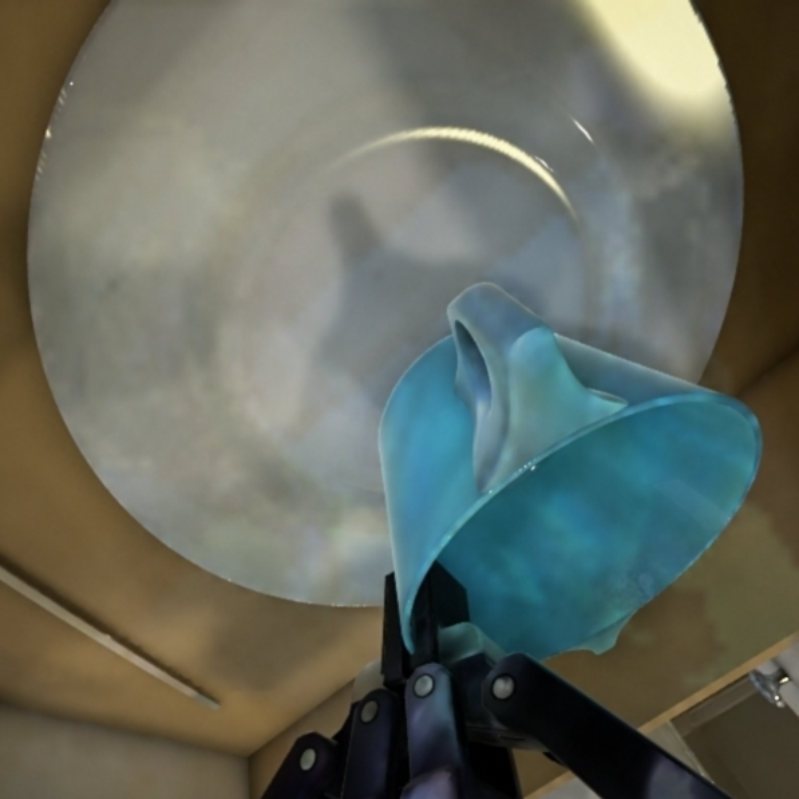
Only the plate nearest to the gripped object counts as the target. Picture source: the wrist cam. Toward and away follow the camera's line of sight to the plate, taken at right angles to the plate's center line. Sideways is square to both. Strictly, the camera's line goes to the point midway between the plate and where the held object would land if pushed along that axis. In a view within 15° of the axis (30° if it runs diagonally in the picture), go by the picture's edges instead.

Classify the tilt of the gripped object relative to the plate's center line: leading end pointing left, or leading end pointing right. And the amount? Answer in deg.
Left, 1°
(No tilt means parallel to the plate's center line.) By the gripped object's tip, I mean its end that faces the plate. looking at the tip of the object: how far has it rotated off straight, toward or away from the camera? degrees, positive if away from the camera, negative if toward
-8°
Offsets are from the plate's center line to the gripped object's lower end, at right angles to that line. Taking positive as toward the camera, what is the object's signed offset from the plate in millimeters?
-9.6 mm
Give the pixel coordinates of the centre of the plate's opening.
[448, 393]
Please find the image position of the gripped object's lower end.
[473, 417]
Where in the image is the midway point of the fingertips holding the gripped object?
[428, 579]
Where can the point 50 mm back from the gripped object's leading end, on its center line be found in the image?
[555, 521]
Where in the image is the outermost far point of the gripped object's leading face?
[509, 467]
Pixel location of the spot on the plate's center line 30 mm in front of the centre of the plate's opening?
[481, 440]
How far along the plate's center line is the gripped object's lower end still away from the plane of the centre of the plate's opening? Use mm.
5.8 mm
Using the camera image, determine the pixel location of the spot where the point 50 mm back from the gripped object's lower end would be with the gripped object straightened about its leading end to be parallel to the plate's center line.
[542, 510]
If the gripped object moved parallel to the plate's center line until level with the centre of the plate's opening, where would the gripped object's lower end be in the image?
[467, 408]
